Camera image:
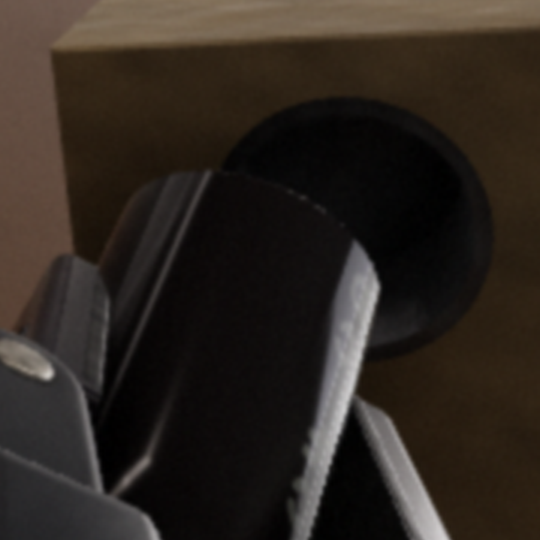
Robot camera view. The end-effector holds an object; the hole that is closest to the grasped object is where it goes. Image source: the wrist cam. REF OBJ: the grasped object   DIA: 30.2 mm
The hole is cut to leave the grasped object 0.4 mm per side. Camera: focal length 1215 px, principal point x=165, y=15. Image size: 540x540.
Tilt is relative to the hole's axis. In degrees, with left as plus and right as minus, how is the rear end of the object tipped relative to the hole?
+7°
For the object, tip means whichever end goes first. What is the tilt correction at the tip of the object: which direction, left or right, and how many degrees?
Left, 7°
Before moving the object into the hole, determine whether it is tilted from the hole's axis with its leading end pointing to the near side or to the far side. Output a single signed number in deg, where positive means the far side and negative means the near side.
-28
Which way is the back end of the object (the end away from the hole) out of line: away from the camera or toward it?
Away from the camera
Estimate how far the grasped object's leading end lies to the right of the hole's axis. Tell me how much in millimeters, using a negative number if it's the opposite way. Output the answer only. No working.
-10.7
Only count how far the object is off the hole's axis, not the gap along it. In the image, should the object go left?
No
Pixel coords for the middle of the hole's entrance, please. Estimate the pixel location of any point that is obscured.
x=346, y=233
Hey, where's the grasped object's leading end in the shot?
x=249, y=258
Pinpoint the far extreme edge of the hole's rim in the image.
x=325, y=344
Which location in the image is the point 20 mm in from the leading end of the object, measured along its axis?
x=191, y=409
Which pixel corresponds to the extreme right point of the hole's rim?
x=473, y=259
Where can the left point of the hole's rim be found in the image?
x=224, y=207
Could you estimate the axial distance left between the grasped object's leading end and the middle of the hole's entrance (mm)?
15.0 mm
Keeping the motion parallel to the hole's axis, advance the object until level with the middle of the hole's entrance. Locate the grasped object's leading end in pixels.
x=263, y=207
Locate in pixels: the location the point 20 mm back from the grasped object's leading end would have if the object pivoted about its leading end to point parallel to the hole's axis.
x=225, y=344
